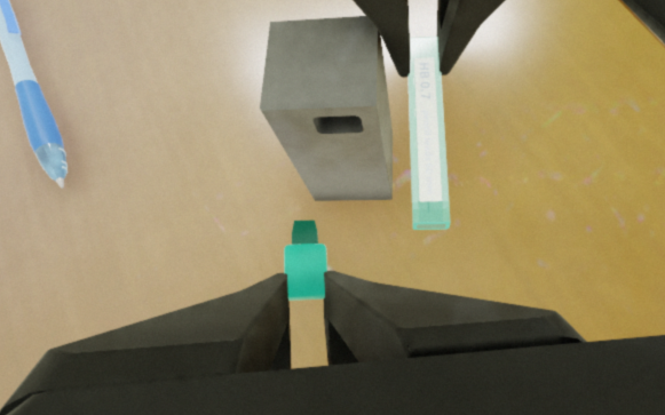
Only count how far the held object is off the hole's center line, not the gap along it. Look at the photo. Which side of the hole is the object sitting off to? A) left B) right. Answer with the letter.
A
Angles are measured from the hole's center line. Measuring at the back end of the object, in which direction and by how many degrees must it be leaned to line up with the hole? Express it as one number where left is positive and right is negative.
+6°
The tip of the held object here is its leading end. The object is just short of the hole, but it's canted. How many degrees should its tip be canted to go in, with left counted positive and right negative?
-6°
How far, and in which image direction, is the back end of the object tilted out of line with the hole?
6° to the right
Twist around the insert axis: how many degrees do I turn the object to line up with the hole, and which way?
13°, counterclockwise
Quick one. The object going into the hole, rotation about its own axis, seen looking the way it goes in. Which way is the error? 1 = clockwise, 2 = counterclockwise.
1
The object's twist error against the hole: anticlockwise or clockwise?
The twist error is clockwise.
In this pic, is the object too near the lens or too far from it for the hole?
Too far
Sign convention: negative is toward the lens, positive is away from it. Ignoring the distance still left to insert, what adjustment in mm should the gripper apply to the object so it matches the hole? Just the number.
-2.6
